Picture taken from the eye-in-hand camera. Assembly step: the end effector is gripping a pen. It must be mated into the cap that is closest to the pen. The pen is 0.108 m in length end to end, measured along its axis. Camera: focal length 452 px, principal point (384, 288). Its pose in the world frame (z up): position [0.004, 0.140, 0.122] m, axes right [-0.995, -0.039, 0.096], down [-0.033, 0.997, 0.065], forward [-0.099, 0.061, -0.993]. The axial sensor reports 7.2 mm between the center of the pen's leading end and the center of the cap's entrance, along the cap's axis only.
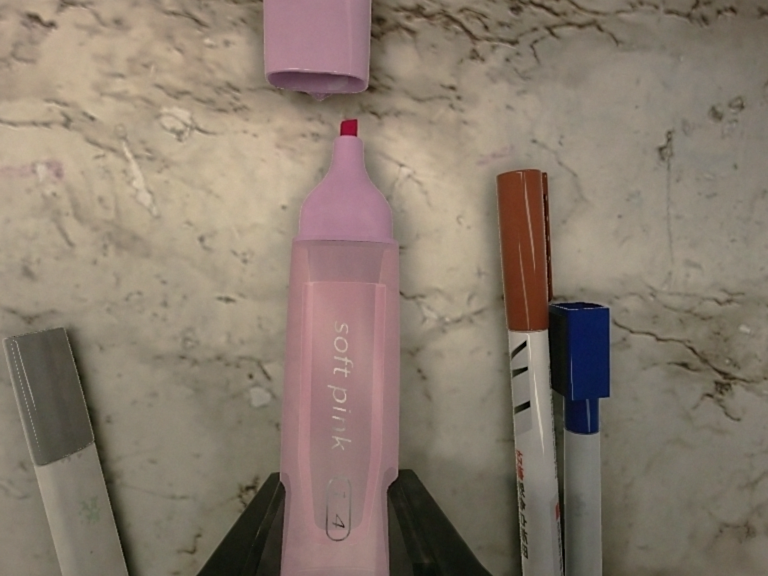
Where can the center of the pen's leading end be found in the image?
(349, 118)
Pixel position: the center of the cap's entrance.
(317, 82)
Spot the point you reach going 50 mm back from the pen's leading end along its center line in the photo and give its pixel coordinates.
(343, 326)
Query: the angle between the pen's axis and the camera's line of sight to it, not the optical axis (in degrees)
64.1°
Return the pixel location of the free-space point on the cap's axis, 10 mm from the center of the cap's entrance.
(317, 127)
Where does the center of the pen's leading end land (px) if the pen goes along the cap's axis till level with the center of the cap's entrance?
(349, 87)
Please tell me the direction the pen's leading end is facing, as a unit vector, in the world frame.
[0.01, -0.99, -0.16]
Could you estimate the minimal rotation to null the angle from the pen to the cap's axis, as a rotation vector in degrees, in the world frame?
[-12, 0, 1]
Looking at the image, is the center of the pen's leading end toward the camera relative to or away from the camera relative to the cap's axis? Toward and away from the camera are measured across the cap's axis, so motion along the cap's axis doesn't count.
Away
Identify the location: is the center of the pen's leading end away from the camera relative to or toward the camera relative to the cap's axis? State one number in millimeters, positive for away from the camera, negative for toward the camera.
2
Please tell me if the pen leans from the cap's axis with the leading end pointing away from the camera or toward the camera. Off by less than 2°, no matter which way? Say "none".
Away
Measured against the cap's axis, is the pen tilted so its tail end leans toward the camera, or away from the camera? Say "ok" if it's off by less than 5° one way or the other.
Toward
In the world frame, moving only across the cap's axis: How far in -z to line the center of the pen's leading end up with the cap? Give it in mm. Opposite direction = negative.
-2
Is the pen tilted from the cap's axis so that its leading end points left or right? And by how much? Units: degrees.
Right, 1.0°
